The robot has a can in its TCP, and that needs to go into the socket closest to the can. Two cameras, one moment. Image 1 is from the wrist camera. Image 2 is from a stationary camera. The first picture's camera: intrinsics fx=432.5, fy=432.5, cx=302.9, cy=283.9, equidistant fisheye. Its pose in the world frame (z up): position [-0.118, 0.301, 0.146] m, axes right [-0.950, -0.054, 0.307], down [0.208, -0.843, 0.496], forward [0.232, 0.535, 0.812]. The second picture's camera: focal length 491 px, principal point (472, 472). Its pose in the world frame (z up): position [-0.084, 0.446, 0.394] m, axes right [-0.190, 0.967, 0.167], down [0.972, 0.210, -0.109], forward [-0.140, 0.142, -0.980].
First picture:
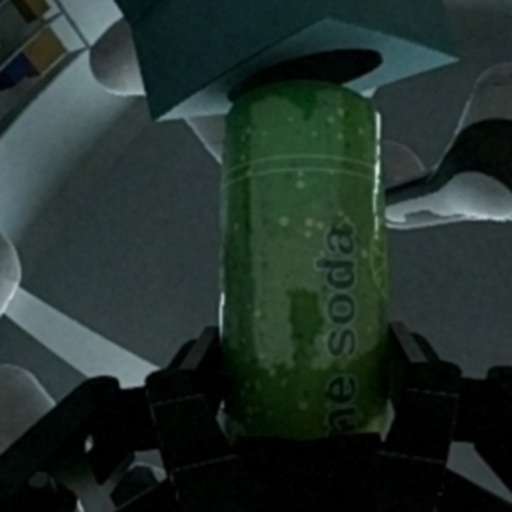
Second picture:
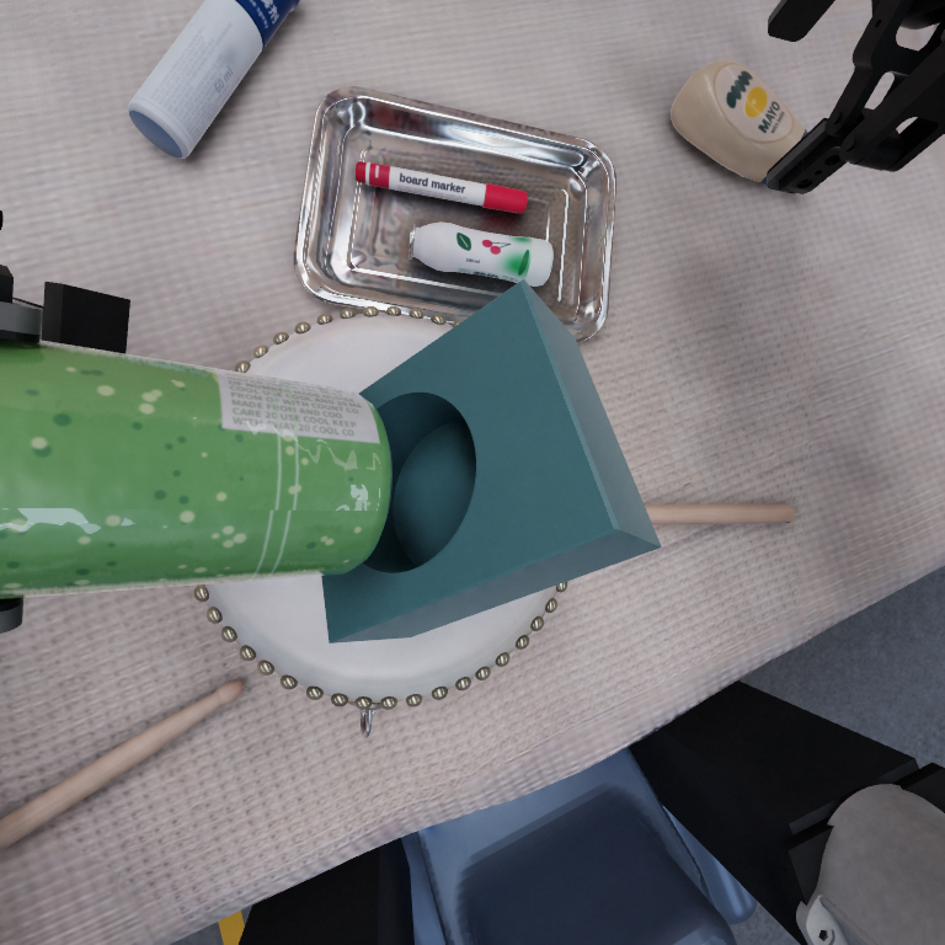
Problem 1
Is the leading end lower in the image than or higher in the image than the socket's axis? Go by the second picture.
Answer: lower
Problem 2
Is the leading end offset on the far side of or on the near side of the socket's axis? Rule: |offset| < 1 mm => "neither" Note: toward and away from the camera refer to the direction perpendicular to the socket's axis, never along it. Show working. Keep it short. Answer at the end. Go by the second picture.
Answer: The second picture: leading end at (359, 482), socket at (399, 479)
The first picture: leading end at (301, 110), socket at (305, 78)
Let g be the gap along the axis, d the offset away from the second picture's camera, and s the offset downward in the second picture
s ≈ 4.6 mm
In the second picture it looks 11.6 mm out along the axis: 0.7 g + 0.72 d - 0.01 s = 11.6
In the first picture it looks 11.0 mm out along the axis: 0.97 g - 0.24 d = 11.0
Solving: g = 12.4 mm, d = 4.2 mm
Answer: far side
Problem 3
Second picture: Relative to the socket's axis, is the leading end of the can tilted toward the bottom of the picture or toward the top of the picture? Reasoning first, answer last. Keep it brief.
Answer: Leading end at (359, 482)
50 mm back along its center line: (175, 474)
If it were straight, that would be at (201, 437)
The difference has a component of 45.5 px toward the bottom of the picture
At about 4.12 px/mm, that's 45.5 / 4.12 = 11.0 mm
Its rear end leans asin(11.0 / 50) = 13° that way, so its leading end points toward the top of the picture
Answer: up
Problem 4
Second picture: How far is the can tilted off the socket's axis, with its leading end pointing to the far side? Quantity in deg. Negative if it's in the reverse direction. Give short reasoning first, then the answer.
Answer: If it were straight, the can would be seen about 49° from end-on
It's seen about 66° from end-on
Its rear end leans 66 - 49 = 17° to the far side, so its leading end points to the near side
Answer: -17
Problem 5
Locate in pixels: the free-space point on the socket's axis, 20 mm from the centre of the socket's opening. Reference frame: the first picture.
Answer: (319, 128)
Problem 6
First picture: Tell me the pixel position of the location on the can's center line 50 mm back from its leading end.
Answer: (303, 244)
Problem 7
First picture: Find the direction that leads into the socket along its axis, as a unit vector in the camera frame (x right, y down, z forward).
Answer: [-0.26, -0.94, -0.21]
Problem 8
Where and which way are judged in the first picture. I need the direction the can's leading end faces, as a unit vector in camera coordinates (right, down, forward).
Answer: [-0.01, -1.00, 0.05]
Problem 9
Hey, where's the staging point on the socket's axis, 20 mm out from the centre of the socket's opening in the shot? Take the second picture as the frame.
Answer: (354, 465)
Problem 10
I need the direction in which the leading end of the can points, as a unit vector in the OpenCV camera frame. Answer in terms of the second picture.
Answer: [0.80, 0.05, 0.59]
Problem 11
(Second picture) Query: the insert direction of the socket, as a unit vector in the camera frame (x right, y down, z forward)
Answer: [0.55, 0.22, 0.80]
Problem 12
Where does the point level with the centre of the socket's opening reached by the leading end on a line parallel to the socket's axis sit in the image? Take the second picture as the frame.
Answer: (386, 489)
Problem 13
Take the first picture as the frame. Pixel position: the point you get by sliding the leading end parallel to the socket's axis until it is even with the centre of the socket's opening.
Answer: (293, 79)
